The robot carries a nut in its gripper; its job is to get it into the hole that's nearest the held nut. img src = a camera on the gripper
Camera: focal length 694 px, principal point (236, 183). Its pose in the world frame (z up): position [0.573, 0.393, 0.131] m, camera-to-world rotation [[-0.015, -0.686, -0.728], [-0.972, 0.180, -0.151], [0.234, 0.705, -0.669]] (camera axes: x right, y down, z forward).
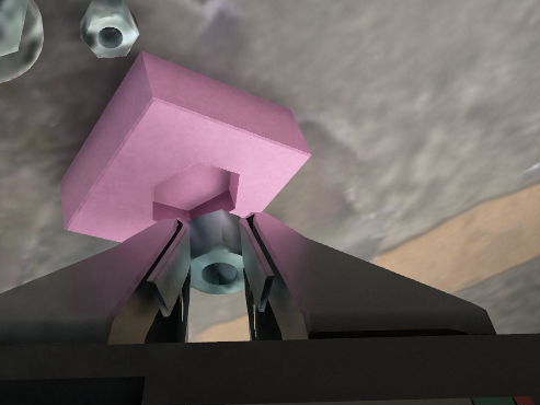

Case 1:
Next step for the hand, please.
Swing the nut's tail end 11° to the right and 2° further from the camera, pivoting on its leading end. Move the nut 3 mm to the left. Then slide it straight in.
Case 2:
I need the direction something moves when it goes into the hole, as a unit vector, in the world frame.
[0.00, 0.00, -1.00]
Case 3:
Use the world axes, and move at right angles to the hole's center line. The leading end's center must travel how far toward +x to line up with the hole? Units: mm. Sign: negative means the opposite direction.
0
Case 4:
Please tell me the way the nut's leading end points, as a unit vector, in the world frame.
[-0.01, -0.20, -0.98]
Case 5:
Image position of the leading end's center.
(218, 234)
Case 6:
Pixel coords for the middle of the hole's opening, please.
(195, 197)
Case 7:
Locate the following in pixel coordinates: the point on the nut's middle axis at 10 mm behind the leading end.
(219, 270)
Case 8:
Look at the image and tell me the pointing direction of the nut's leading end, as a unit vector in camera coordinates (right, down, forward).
[-0.04, -0.72, 0.70]
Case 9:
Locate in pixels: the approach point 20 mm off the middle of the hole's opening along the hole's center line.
(213, 264)
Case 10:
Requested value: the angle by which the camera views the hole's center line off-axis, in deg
48°
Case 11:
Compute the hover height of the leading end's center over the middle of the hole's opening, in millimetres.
12 mm
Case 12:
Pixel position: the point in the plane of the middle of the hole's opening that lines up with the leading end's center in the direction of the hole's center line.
(207, 196)
